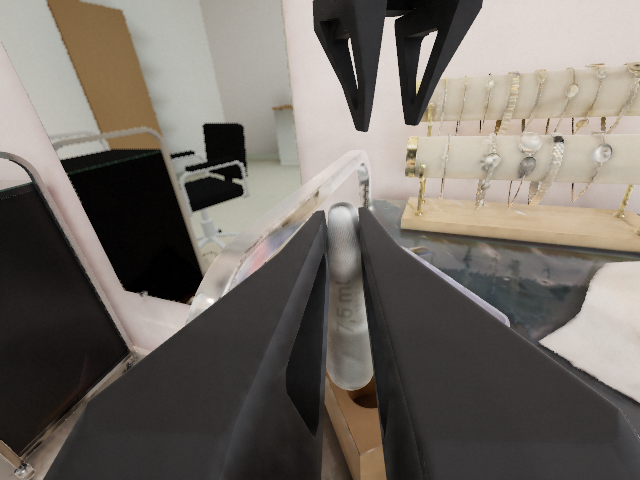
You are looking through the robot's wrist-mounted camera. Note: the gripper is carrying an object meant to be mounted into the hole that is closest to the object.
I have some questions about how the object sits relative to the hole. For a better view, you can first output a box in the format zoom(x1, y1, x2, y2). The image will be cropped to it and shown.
zoom(180, 190, 470, 480)
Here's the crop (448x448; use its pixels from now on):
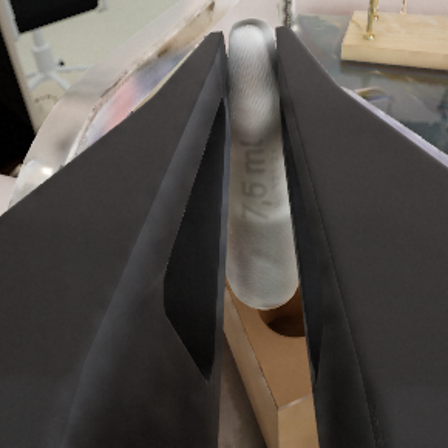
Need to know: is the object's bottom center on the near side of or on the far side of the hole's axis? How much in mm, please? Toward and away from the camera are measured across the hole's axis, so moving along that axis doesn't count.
8.0 mm to the near side
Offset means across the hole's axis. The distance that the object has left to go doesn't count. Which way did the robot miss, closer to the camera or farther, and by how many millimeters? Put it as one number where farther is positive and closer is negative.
-8.0 mm
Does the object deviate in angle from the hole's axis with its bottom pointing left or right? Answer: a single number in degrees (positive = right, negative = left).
0.4
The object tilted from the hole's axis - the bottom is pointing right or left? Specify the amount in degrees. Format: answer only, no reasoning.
0.4 degrees right
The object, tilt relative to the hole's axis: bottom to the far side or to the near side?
Far side
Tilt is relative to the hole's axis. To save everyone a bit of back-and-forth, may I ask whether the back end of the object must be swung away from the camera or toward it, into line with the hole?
Away
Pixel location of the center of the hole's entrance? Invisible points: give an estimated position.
[291, 303]
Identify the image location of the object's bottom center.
[263, 278]
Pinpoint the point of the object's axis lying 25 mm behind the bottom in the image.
[260, 227]
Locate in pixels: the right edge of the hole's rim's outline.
[327, 304]
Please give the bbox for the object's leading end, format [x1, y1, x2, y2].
[230, 248, 298, 312]
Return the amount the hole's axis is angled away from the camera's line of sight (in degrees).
35.1
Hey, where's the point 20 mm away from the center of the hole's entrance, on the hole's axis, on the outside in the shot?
[291, 263]
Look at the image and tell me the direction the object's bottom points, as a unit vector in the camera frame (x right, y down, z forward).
[0.10, 0.82, 0.56]
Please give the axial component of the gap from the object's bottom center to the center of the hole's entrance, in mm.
22.7
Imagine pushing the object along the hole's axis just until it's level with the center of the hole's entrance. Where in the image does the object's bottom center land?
[265, 324]
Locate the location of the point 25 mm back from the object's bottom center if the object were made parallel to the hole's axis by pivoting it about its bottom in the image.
[261, 218]
